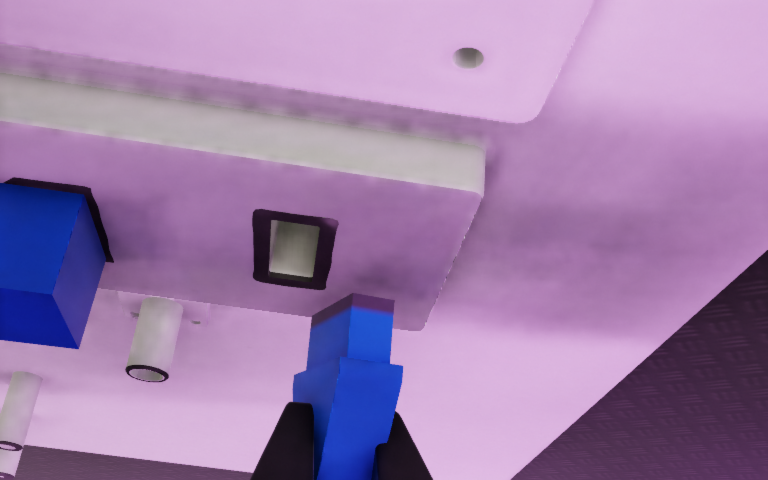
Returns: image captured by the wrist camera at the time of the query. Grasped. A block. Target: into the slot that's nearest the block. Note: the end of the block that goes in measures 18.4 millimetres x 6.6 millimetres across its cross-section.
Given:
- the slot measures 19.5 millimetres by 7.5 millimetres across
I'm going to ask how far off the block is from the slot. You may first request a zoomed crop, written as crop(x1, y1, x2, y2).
crop(240, 130, 590, 480)
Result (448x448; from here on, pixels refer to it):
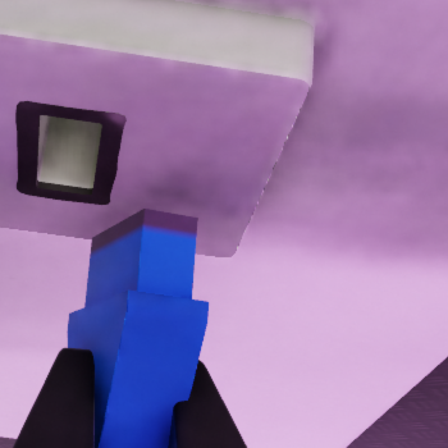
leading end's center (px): [142, 228]
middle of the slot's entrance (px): [67, 157]
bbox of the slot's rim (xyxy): [35, 114, 103, 195]
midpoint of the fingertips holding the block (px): [136, 366]
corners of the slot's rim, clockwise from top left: [38, 114], [103, 123], [92, 195], [35, 187]
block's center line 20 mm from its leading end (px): [127, 399]
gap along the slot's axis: 8.2 mm
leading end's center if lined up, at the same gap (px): [57, 218]
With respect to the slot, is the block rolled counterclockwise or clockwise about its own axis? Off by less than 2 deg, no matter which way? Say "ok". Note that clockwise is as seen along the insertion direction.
clockwise
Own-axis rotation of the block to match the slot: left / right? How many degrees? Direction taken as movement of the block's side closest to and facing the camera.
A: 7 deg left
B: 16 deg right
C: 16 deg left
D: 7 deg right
C
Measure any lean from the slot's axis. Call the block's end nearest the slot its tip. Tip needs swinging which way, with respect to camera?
Away from the camera.
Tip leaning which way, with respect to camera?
Toward the camera.
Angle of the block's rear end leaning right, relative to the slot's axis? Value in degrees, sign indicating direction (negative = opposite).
+2
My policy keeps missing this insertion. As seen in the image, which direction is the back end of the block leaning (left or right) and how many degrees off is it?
Right, 2 degrees
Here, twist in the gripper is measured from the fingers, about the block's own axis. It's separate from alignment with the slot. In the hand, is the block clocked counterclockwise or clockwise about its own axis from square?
clockwise
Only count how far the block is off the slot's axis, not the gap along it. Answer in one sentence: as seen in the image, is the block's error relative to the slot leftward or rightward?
Its error is rightward.
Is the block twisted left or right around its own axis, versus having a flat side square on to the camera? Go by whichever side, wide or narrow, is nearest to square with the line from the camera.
right
